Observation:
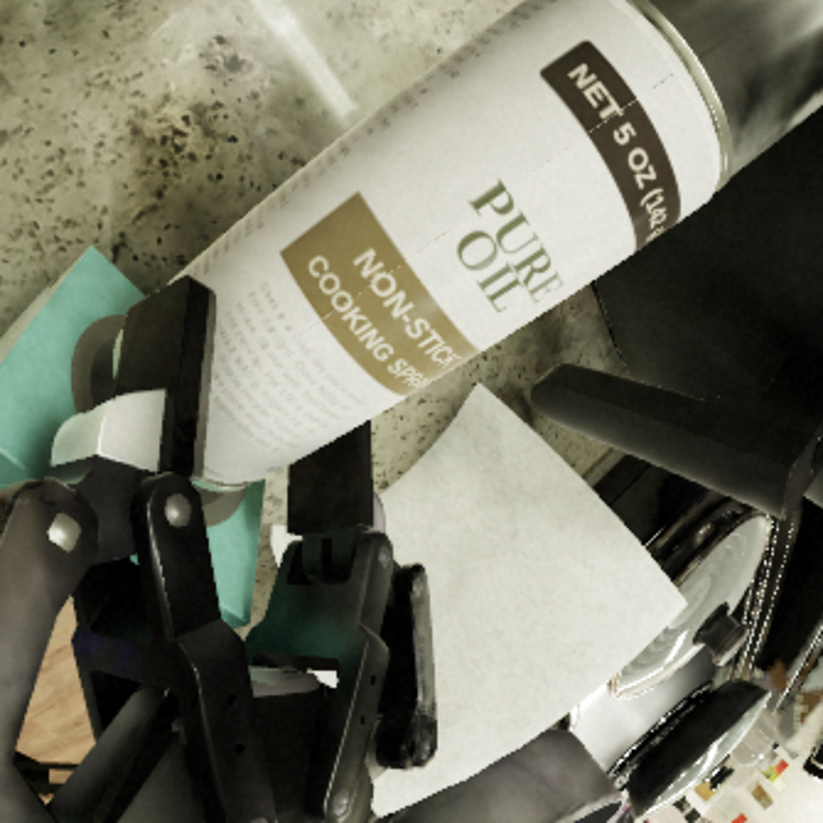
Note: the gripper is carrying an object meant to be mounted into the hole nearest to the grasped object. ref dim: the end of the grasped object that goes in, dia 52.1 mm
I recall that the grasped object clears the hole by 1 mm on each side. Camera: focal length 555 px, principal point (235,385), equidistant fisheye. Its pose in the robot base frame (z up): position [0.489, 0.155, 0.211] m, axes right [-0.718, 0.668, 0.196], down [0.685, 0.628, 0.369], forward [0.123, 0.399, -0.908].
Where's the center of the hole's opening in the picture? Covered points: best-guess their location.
(169,414)
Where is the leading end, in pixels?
(193,399)
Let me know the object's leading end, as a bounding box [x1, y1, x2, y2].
[112, 316, 262, 492]
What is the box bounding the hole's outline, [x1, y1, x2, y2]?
[90, 332, 235, 505]
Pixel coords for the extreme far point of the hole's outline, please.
(210,387)
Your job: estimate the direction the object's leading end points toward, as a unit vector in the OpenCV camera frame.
[-0.71, 0.49, 0.50]
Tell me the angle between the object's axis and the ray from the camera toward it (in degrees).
55 degrees
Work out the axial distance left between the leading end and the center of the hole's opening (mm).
14.2 mm
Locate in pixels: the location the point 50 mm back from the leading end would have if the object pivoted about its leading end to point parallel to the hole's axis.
(357,291)
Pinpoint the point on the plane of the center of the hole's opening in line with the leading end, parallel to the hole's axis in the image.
(156,424)
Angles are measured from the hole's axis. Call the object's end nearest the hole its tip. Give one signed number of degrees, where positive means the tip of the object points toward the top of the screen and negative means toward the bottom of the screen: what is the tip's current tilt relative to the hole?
-2
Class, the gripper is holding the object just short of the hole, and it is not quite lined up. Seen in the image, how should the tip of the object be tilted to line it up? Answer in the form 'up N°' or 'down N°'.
up 2°
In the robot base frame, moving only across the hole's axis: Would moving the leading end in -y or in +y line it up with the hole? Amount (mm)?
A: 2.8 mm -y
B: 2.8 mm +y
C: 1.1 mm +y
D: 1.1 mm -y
B
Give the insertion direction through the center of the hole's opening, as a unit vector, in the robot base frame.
[0.92, 0.00, -0.40]
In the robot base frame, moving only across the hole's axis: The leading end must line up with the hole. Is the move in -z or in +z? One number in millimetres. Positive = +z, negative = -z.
-6.0
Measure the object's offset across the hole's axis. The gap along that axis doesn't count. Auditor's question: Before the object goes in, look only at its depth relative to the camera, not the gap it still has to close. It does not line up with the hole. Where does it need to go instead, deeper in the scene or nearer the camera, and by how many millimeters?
Deeper in the scene, 7.1 mm
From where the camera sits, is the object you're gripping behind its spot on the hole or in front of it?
In front
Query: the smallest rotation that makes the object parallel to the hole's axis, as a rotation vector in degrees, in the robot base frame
[-1, -1, -2]
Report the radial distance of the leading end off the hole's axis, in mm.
7.1 mm
